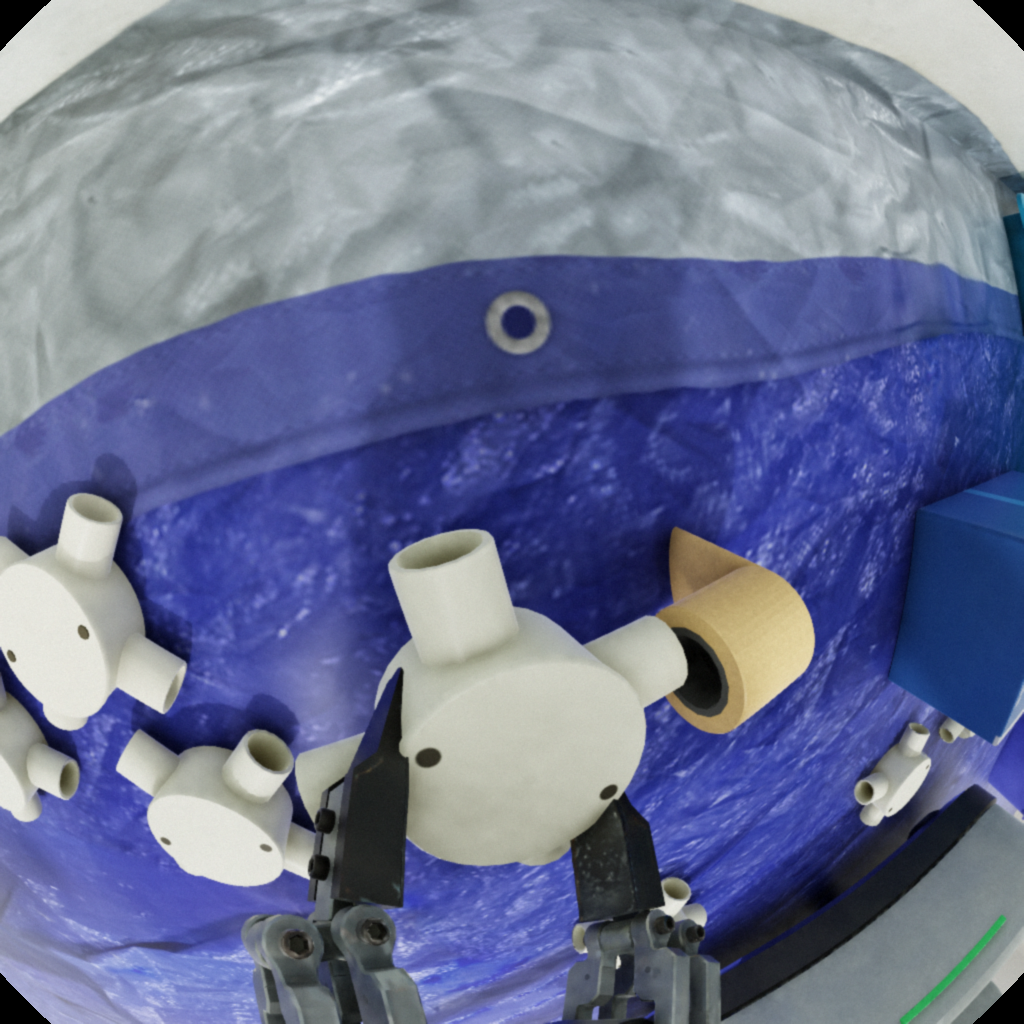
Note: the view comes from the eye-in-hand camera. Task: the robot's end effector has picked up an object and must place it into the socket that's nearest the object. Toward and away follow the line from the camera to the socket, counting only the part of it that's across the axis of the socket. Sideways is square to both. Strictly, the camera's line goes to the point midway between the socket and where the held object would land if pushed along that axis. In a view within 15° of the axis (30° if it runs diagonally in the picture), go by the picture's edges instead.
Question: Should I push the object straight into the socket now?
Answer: Not yet. Tilt the object's tail end 5° to the near side, pivoting on its leading end. Shift the object 10.5 mm toward the bottom of the picture and 1.4 mm to the near side. Then guide it straight in.
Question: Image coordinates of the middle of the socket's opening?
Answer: (691, 673)
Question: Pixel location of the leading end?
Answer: (663, 651)
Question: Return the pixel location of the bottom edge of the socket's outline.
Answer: (711, 708)
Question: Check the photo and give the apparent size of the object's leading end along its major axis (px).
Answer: 78 px
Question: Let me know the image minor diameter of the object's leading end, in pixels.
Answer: 36 px
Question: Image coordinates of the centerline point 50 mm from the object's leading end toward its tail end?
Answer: (514, 723)
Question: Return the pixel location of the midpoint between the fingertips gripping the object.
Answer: (499, 701)
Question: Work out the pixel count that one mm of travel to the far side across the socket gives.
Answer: 1.8
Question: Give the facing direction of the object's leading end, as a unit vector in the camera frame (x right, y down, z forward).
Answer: [0.91, -0.31, 0.28]
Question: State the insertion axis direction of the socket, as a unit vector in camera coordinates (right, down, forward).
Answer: [0.89, -0.28, 0.36]
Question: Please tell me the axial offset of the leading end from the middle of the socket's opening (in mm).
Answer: 4.2 mm
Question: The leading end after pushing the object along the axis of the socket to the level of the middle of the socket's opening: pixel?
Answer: (673, 645)
